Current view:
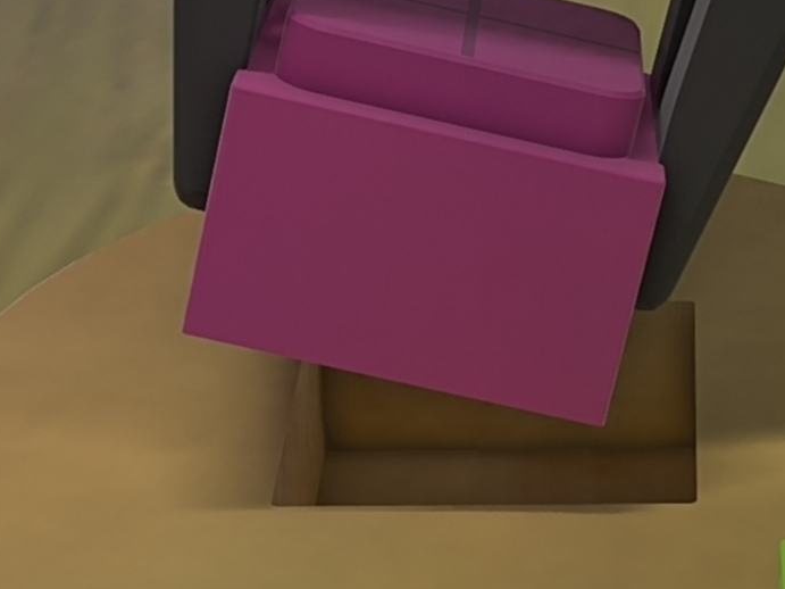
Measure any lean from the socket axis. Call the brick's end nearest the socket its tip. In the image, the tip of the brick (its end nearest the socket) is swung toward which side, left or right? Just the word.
left

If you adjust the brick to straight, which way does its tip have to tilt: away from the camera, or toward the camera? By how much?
Away from the camera, 9 degrees

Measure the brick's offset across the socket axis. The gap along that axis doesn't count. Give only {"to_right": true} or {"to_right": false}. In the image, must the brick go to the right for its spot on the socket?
{"to_right": true}

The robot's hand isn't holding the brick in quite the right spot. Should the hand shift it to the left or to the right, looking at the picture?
It should shift it to the right.

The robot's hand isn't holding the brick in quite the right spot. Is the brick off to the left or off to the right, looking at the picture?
It's off to the left.

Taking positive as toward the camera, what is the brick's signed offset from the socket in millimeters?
+2 mm
